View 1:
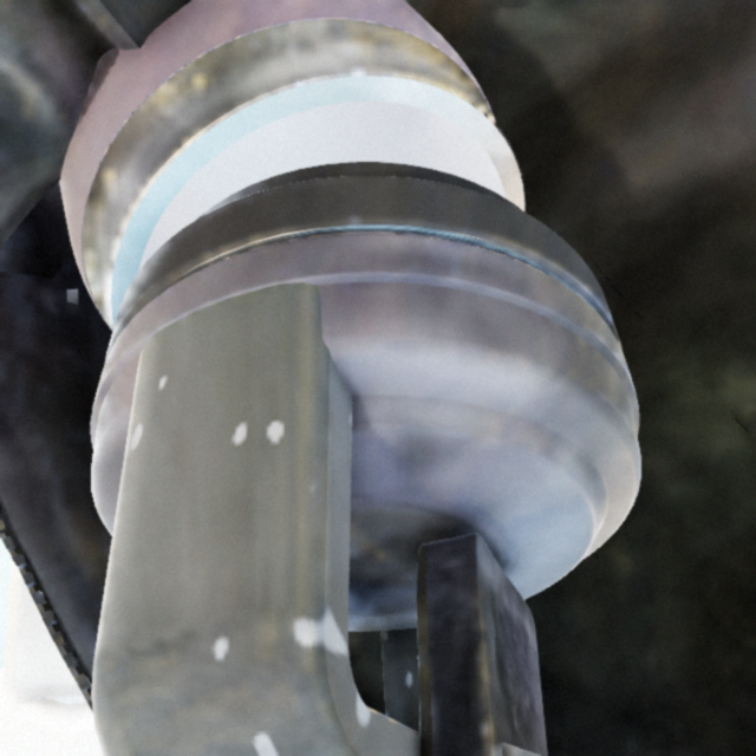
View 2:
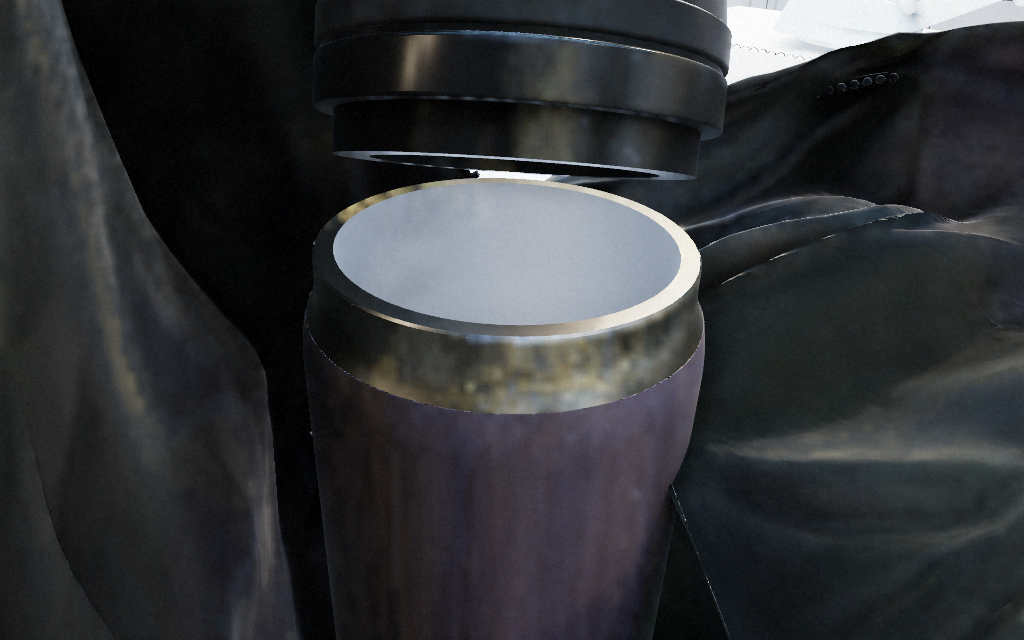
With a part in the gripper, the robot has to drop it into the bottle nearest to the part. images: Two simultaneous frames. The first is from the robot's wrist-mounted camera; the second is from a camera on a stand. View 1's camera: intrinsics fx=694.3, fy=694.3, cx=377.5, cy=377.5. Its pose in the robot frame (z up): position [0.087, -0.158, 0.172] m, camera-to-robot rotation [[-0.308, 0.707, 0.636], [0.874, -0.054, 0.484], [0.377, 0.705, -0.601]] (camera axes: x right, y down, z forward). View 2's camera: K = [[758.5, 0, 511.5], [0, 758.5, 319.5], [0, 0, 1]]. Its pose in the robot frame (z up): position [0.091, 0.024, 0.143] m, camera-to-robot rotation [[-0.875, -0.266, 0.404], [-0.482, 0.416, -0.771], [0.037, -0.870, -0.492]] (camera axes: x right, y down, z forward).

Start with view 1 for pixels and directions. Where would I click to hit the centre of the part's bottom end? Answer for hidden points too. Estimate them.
(364, 341)

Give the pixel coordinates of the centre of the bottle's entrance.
(335, 286)

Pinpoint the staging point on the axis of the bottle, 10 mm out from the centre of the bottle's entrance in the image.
(354, 322)

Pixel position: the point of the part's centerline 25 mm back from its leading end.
(368, 468)

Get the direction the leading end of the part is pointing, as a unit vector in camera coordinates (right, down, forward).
[-0.03, -0.78, 0.63]

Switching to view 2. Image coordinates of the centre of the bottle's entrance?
(508, 240)

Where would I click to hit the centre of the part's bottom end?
(514, 167)

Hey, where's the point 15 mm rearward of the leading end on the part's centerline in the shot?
(519, 87)

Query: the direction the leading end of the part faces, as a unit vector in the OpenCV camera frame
[-0.07, 0.99, 0.16]

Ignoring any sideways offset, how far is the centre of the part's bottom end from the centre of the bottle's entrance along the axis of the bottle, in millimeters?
15.5 mm

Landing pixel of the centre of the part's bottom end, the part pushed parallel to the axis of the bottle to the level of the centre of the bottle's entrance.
(511, 240)

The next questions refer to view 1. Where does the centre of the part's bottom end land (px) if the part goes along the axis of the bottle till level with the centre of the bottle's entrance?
(333, 283)

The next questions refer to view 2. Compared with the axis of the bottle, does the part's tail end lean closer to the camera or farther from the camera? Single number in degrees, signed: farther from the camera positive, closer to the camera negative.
20

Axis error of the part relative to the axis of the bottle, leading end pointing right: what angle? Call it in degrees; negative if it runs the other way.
-2

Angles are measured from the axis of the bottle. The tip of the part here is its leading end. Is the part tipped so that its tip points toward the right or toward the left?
Its tip points toward the left.

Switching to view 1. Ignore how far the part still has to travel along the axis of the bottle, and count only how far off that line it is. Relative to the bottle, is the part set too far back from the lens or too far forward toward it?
Too far forward toward the lens, 0.8 mm.

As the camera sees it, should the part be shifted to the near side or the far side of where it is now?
the far side
